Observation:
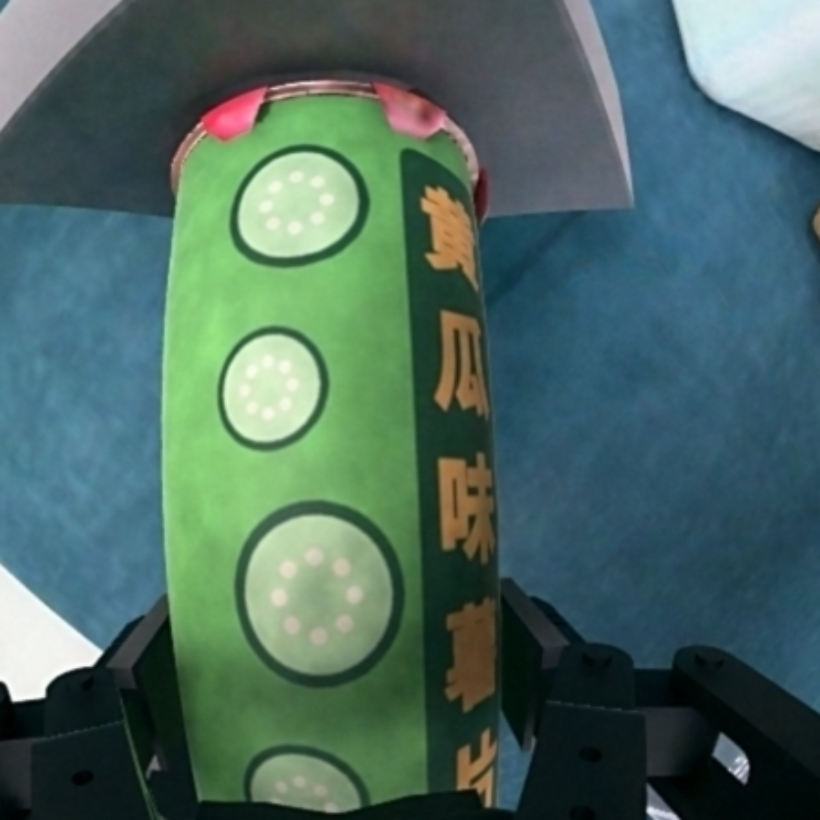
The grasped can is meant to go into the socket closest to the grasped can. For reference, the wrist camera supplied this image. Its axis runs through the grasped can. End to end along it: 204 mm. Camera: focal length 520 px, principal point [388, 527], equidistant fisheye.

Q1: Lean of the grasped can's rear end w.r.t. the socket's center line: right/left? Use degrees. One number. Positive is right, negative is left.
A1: -2

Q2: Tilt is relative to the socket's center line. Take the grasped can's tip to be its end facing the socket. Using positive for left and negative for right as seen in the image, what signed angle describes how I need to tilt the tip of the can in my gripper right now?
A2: 2°

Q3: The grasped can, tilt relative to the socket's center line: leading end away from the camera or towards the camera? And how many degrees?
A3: away, 15°

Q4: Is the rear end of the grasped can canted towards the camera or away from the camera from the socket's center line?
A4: towards

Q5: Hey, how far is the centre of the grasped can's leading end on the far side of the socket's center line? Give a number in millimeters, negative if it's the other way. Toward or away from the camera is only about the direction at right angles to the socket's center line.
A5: -3

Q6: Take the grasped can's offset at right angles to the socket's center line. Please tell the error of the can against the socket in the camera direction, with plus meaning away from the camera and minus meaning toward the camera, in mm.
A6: -3 mm
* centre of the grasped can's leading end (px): [328, 182]
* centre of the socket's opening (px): [310, 145]
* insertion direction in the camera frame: [-0.05, -0.95, -0.30]
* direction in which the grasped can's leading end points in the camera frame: [-0.04, -1.00, -0.03]
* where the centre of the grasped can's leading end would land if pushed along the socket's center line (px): [327, 138]
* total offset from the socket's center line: 5 mm
